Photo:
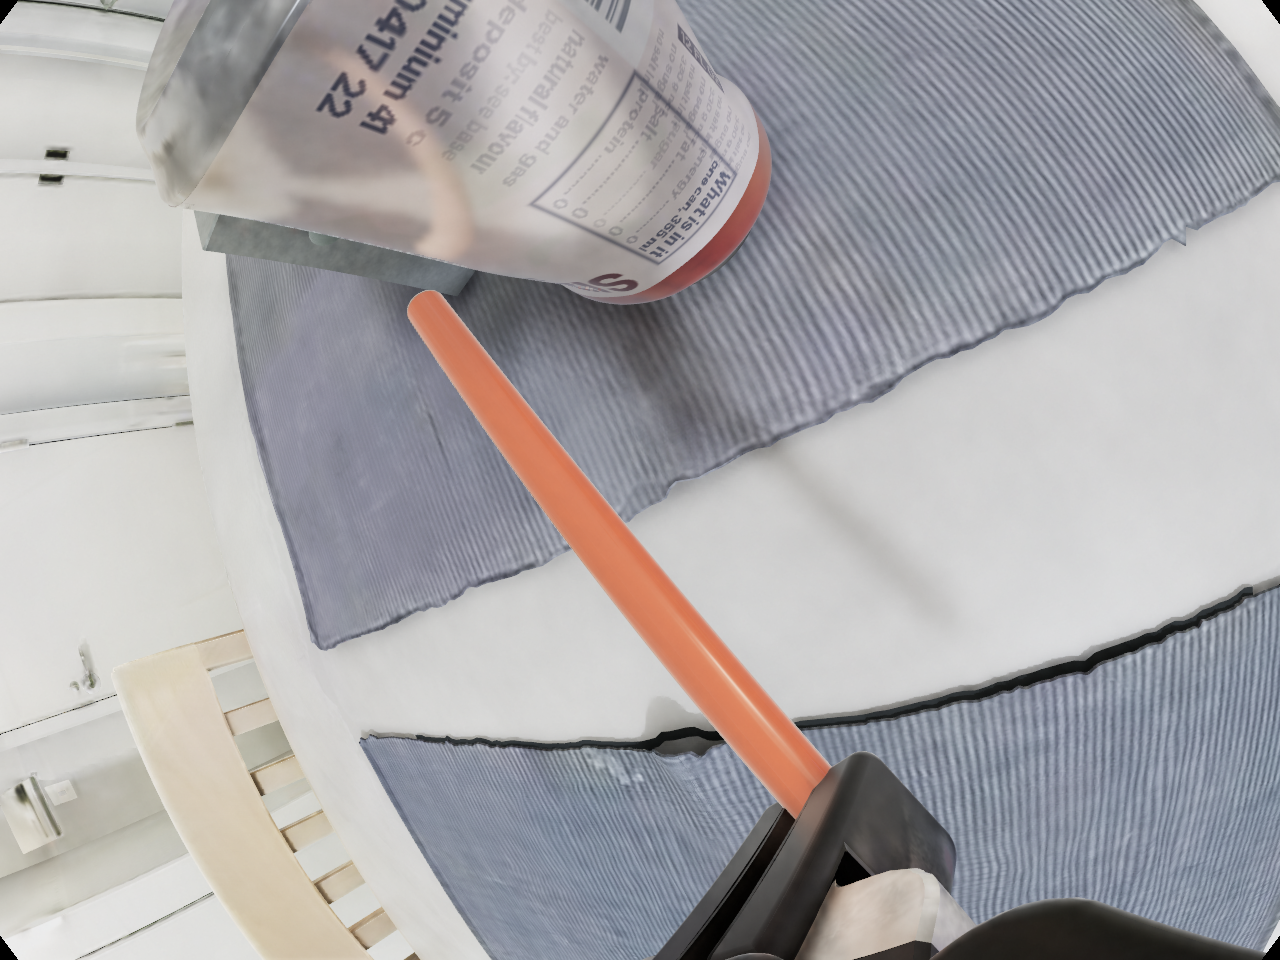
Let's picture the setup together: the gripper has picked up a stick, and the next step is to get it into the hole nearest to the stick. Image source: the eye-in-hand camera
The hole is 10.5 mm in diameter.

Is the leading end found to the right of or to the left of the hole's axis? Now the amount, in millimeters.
right, 8.9 mm

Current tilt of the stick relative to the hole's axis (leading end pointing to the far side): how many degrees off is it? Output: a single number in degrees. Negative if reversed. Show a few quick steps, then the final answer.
If it were straight, the stick would be seen about 50° from end-on
It's seen about 40° from end-on
Its tail end leans 50 - 40 = 10° to the near side, so its leading end points to the far side
Answer: +10

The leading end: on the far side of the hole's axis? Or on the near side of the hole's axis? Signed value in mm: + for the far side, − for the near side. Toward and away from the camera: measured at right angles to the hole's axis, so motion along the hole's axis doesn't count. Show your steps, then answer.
Leading end at x=425, y=306, hole at x=327, y=228
Gap along the axis ≈ 47.8 mm
Pushed straight in, it lands at x=348, y=195
Its miss has a component of 15.0 px to the near side
Scale that way ≈ 2.95 px/mm
Offset = 15.0 / 2.95 = 5.1 mm
Answer: -5.1
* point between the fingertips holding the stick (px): x=866, y=831
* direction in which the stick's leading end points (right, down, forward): [-0.61, -0.70, 0.37]
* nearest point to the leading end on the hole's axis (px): x=398, y=345
